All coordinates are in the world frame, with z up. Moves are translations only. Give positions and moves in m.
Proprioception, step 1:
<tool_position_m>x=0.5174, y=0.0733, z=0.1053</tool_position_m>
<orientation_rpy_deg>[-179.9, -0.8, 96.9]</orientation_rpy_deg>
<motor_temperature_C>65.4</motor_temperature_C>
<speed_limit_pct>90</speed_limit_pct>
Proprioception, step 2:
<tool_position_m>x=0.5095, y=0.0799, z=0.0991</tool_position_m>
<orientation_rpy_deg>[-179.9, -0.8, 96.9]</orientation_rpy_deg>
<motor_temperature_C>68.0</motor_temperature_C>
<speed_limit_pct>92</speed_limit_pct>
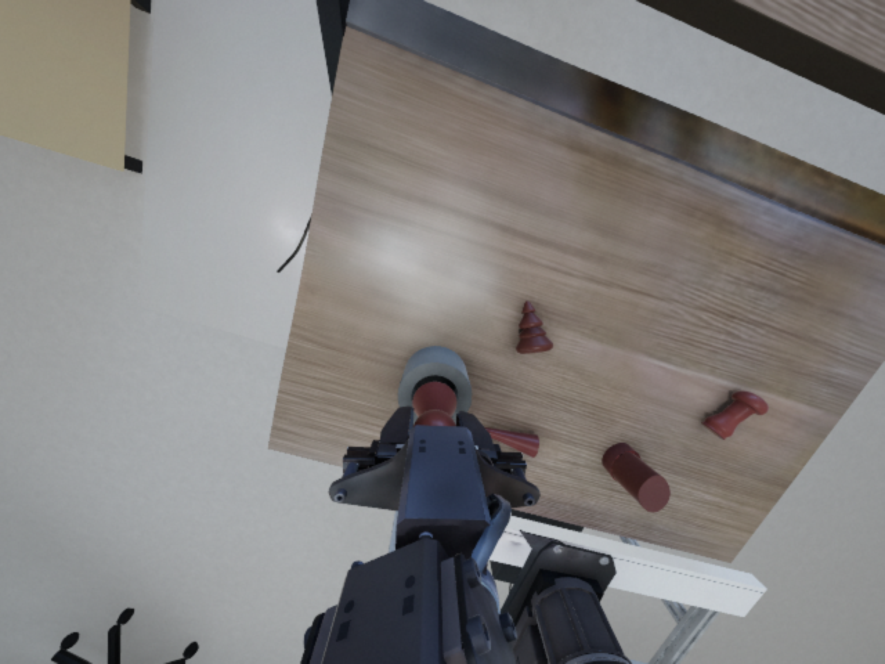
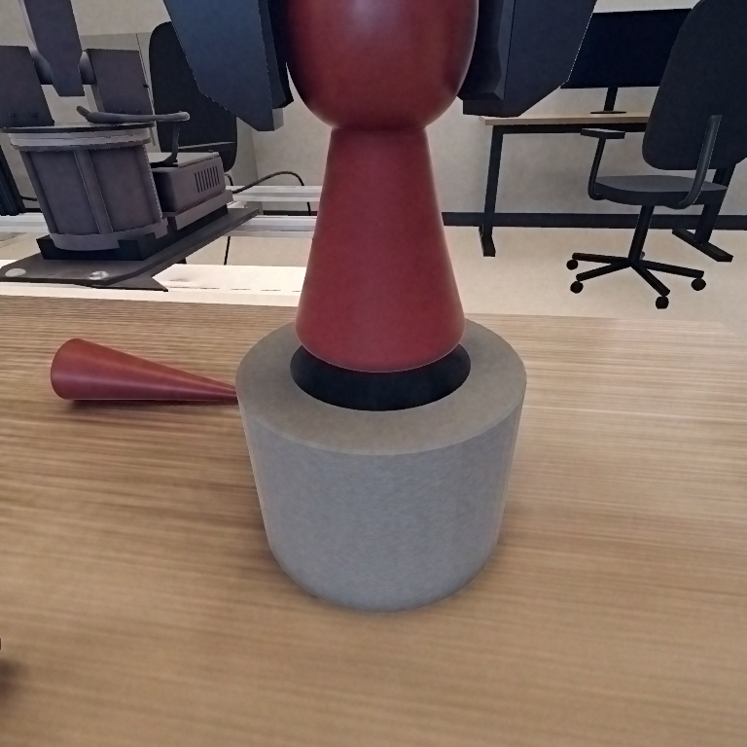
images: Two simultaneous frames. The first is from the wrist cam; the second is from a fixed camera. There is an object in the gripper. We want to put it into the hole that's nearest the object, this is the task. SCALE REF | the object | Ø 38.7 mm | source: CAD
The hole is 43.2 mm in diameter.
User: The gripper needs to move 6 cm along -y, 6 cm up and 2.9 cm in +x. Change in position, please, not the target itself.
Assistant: x=0.0290, y=-0.0600, z=0.0600
